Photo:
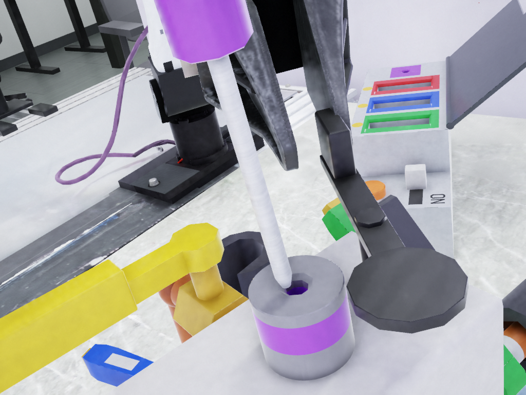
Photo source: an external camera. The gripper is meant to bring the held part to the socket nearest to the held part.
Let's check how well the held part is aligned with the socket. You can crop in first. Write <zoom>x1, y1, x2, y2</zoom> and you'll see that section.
<zoom>200, 190, 350, 340</zoom>
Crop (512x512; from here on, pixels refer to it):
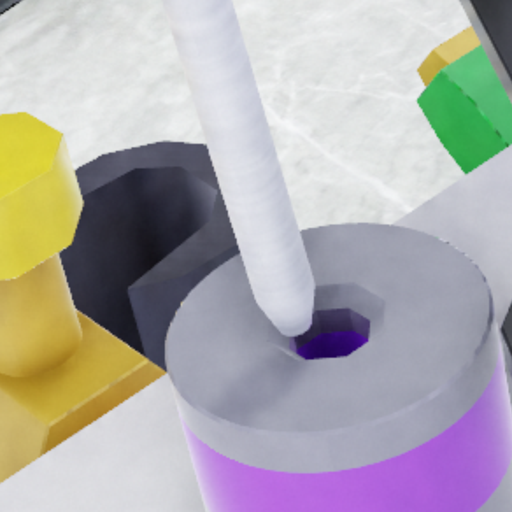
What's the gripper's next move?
Swing the held part's tail end 3° to the right and 2° further from the camera, pivoting on its lower end. Move the held part 2.6 mm to the right and 3.0 mm further from the camera. Then slide it straight in.
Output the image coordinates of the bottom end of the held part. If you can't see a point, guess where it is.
(295, 327)
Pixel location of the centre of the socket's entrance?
(326, 321)
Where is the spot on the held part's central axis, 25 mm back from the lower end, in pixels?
(221, 82)
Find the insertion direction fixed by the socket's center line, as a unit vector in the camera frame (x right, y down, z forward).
[0.20, 0.85, 0.48]
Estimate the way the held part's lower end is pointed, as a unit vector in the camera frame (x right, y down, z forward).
[0.25, 0.82, 0.52]
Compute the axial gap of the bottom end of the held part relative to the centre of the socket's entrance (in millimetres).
2.4 mm
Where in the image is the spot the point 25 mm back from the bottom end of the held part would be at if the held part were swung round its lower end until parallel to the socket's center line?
(236, 71)
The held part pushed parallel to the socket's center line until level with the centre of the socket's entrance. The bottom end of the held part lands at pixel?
(301, 349)
